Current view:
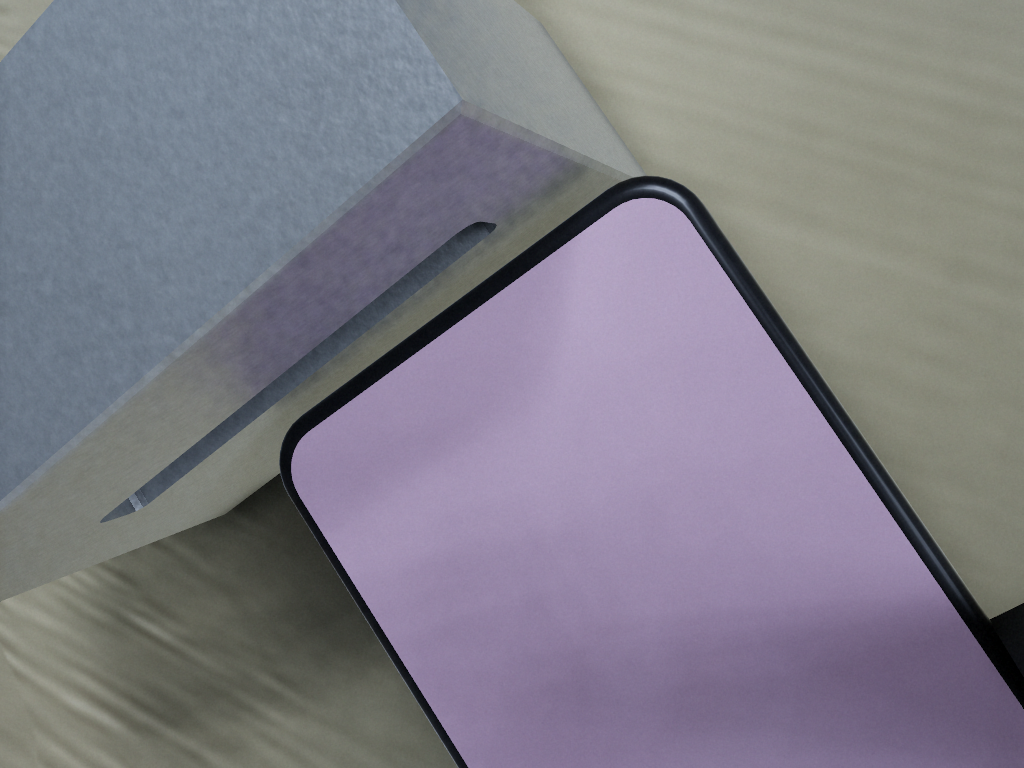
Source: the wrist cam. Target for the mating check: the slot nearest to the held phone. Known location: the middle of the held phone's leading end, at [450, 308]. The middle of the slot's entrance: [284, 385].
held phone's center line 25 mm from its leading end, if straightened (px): [546, 455]
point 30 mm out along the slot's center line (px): [397, 565]
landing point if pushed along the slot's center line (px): [437, 288]
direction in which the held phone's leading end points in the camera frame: [-0.54, -0.83, 0.08]
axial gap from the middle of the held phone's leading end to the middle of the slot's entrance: 3.5 mm

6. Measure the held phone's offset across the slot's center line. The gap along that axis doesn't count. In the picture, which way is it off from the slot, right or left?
right

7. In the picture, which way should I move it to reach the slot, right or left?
left

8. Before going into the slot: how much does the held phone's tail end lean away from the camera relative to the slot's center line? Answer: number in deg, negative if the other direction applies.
+1

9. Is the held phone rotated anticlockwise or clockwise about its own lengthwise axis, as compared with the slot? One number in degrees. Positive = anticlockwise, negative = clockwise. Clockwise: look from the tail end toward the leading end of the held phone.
-3
